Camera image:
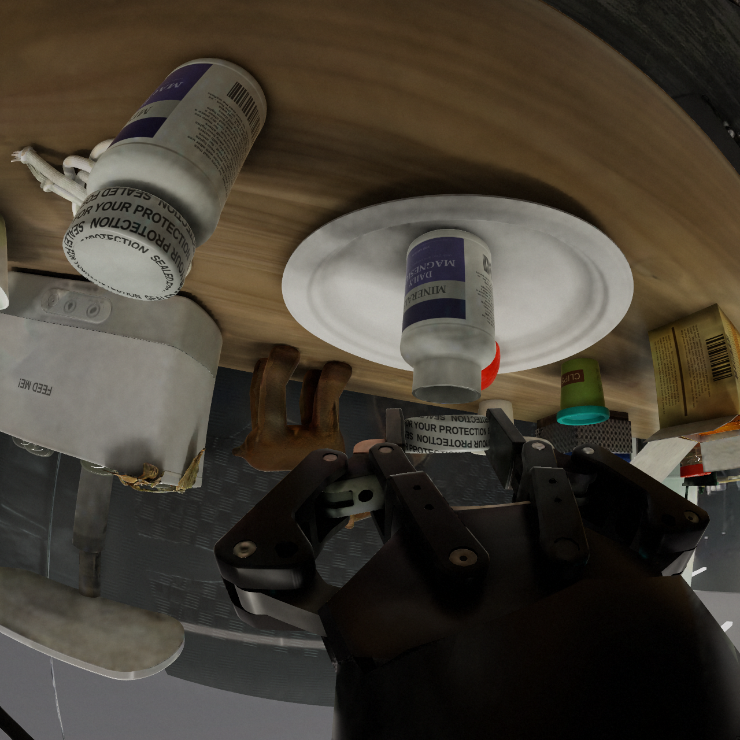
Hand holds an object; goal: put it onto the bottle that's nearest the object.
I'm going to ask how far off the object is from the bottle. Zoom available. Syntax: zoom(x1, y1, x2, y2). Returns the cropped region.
zoom(390, 360, 520, 490)
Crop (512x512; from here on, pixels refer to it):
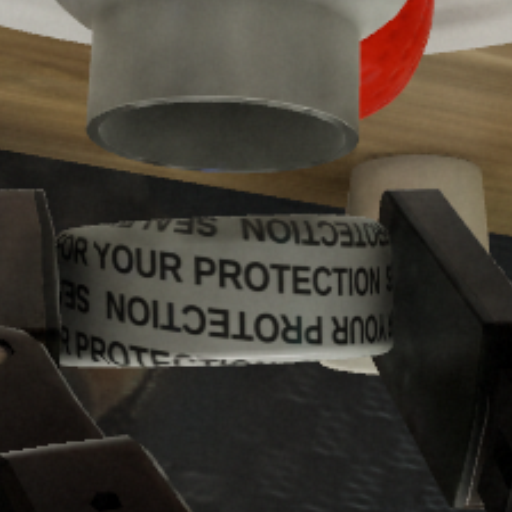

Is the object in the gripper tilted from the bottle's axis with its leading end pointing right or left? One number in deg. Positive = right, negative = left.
-5

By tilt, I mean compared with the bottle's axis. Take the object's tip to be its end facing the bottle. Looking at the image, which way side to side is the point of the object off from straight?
Left

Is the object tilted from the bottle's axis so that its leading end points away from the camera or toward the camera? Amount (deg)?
Toward, 9°

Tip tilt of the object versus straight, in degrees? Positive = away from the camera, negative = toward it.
-9°

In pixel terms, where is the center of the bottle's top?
[222, 139]

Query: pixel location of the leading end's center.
[217, 227]

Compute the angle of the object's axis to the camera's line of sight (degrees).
86°

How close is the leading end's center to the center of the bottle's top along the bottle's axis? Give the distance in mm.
11 mm

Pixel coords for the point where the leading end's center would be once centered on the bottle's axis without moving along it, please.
[217, 227]

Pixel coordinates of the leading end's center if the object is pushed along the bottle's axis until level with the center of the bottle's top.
[221, 139]
